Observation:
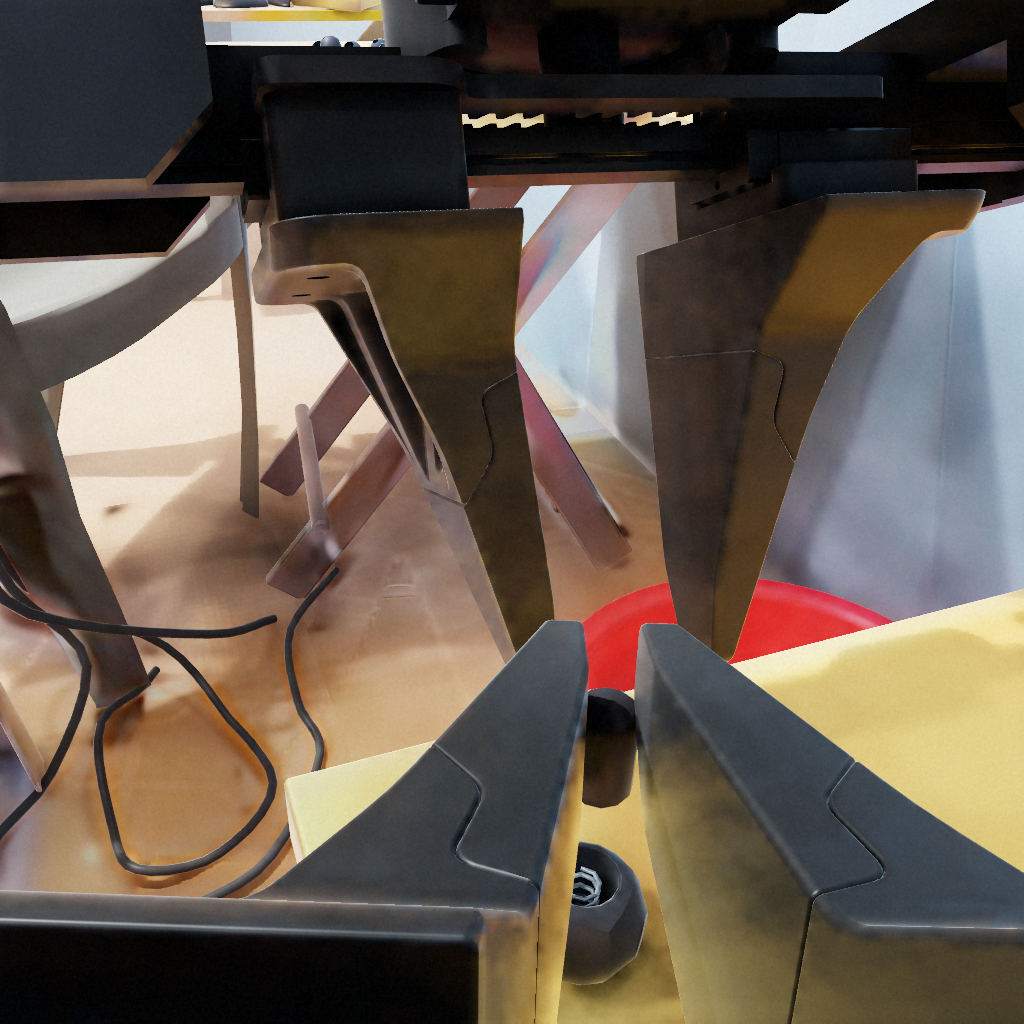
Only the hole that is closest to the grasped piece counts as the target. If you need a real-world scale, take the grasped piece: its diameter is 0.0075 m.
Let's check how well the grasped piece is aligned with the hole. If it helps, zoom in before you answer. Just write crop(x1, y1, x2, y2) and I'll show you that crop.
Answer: crop(380, 610, 780, 1010)
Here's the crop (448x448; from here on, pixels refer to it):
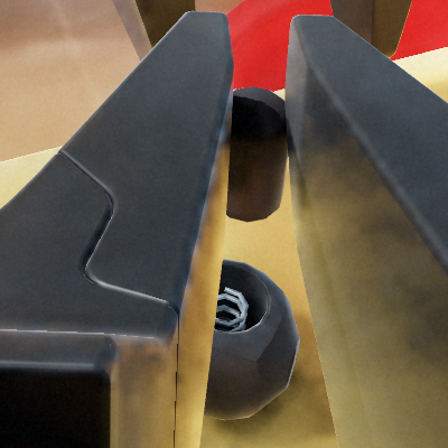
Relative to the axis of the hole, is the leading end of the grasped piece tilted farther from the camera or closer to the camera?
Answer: farther
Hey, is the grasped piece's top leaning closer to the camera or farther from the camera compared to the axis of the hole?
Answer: closer
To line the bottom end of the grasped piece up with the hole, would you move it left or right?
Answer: left
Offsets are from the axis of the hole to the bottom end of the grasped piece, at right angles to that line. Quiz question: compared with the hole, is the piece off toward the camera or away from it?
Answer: Toward it
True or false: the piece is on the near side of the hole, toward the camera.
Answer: True
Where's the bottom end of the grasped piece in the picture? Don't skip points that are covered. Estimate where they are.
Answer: (246, 194)
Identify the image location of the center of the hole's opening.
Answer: (228, 297)
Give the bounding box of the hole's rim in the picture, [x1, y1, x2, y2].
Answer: [189, 265, 266, 331]
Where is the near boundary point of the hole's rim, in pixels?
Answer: (225, 330)
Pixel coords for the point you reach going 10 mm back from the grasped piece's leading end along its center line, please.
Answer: (252, 129)
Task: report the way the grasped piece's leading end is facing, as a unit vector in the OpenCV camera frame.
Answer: [-0.01, 0.82, 0.57]
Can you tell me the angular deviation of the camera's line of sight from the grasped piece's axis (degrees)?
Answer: 40°
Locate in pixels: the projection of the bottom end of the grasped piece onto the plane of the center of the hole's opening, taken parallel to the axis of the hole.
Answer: (233, 315)
